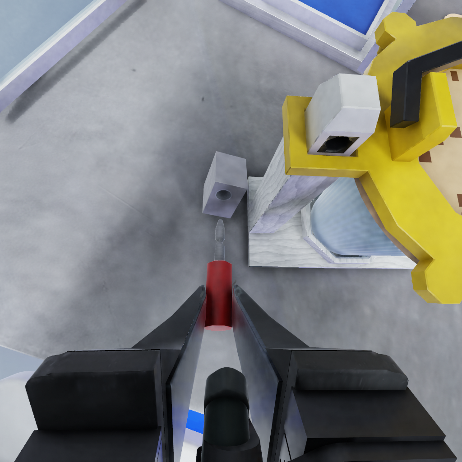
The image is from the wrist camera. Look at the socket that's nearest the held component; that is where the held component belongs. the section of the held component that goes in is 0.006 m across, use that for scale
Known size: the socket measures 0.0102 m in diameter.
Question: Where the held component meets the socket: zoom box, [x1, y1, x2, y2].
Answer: [190, 170, 290, 270]
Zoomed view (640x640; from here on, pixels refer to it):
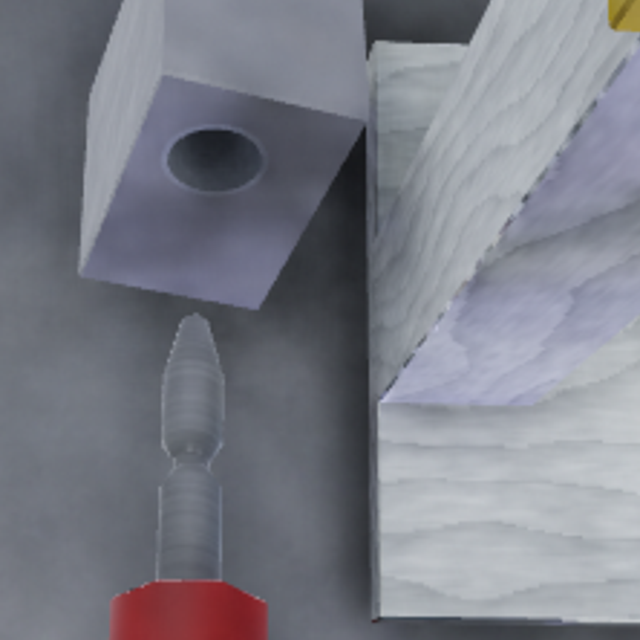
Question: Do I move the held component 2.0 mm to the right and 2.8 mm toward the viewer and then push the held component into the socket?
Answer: Yes. It's already straight, so go ahead.
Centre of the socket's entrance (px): [214, 161]
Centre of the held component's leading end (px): [194, 320]
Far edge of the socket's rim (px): [214, 191]
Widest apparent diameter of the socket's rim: 95 px
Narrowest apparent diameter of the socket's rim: 62 px
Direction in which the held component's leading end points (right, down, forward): [0.00, -0.85, 0.53]
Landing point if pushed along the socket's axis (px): [196, 178]
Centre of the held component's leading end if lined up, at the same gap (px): [214, 304]
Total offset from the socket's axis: 3.5 mm
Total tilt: 1°
